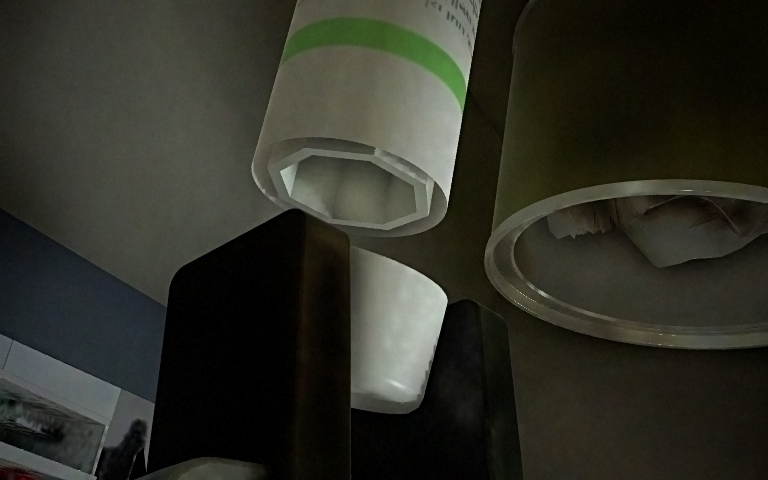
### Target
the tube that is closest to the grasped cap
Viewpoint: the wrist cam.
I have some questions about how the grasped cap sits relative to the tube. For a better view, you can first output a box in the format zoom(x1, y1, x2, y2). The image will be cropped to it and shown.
zoom(190, 30, 540, 380)
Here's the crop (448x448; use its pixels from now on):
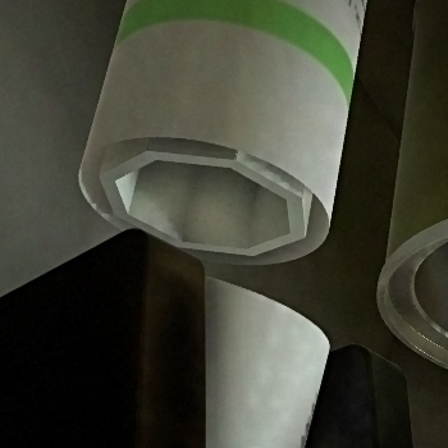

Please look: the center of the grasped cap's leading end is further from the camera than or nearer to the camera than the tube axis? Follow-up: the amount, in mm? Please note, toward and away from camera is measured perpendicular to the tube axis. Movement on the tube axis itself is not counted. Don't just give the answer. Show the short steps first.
Leading end at (205, 313), tube at (203, 207)
Gap along the axis ≈ 7.6 mm
Pushed straight on, it lands at (219, 240)
Its miss has a component of 29.0 px further from the camera
Scale that way ≈ 4.67 px/mm
Offset = 29.0 / 4.67 = 6.2 mm
So: 6.2 mm further

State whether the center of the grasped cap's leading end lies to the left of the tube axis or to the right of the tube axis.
Right

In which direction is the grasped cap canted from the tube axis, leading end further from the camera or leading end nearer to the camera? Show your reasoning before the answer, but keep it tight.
If it were straight, the grasped cap would be seen about 69° from end-on
It's seen about 75° from end-on
Its back end leans 75 - 69 = 6° further from the camera, so its leading end points nearer to the camera
So: Nearer

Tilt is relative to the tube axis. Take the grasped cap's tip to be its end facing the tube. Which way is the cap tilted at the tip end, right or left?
Right

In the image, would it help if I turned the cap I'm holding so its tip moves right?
No

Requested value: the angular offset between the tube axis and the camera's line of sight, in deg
63

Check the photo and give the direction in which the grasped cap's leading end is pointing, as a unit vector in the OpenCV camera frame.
[0.25, -0.92, 0.30]

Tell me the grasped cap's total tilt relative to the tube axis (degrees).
8

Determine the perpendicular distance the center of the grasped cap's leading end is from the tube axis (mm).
6.5
